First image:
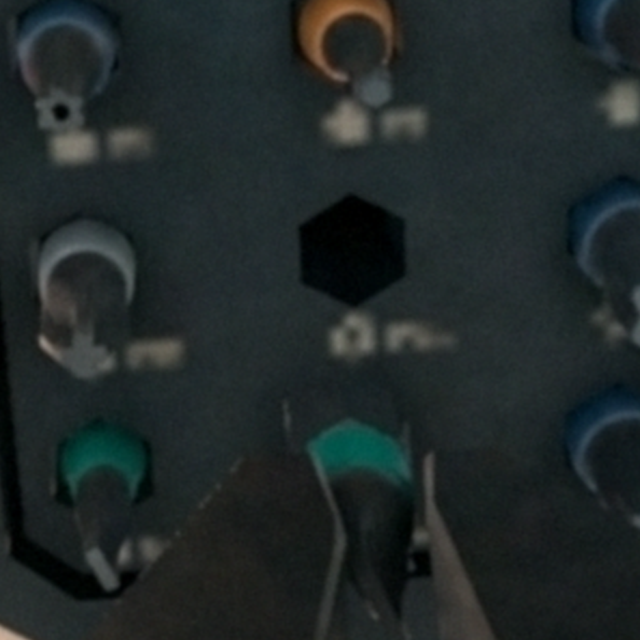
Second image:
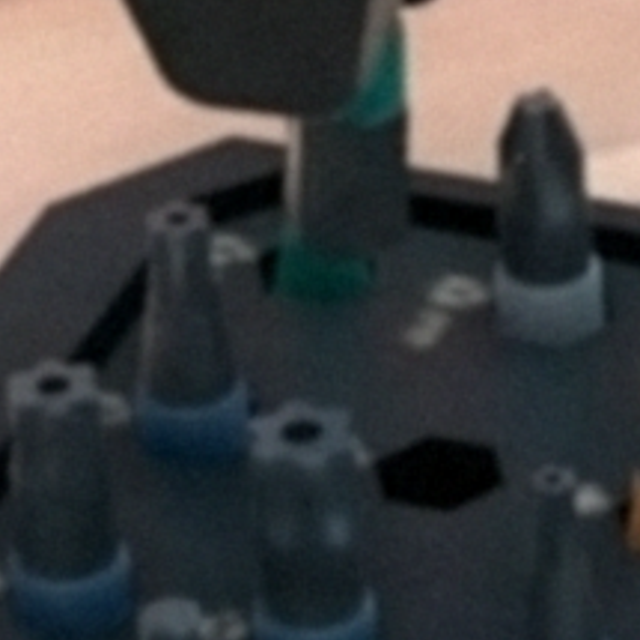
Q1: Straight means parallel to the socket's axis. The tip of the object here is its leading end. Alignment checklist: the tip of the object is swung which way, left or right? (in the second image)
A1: left
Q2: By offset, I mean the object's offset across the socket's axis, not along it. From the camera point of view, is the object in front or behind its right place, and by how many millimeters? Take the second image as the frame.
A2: Behind, 5 mm
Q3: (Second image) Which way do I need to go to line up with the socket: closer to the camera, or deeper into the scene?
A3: Closer to the camera.
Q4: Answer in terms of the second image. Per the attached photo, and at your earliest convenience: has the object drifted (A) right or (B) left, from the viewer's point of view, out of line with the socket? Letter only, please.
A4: B
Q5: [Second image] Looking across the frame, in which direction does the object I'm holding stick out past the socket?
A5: To the left.
